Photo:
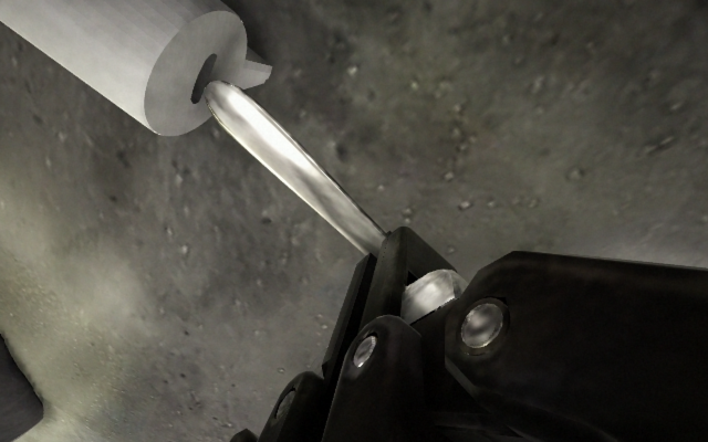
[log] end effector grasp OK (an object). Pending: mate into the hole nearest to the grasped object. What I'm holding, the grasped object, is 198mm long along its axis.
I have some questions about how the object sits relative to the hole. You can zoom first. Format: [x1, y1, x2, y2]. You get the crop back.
[140, 10, 330, 200]
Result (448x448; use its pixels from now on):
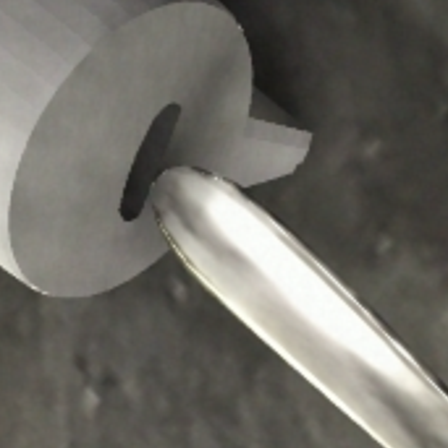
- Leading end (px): (160, 182)
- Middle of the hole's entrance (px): (146, 165)
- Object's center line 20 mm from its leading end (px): (301, 311)
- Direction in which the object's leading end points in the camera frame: [-0.73, -0.67, -0.11]
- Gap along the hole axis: 1 mm
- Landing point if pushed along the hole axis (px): (151, 175)

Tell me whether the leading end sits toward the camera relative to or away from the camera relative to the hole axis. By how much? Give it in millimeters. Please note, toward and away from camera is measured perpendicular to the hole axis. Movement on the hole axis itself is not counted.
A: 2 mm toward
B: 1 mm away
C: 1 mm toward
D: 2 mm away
D

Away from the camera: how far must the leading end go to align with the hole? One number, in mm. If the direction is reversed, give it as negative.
-2

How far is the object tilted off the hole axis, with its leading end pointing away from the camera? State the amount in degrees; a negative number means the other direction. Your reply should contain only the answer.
2

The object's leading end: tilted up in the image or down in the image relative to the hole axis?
Up

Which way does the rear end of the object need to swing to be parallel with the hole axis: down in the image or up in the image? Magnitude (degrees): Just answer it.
5° up
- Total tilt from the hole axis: 6°
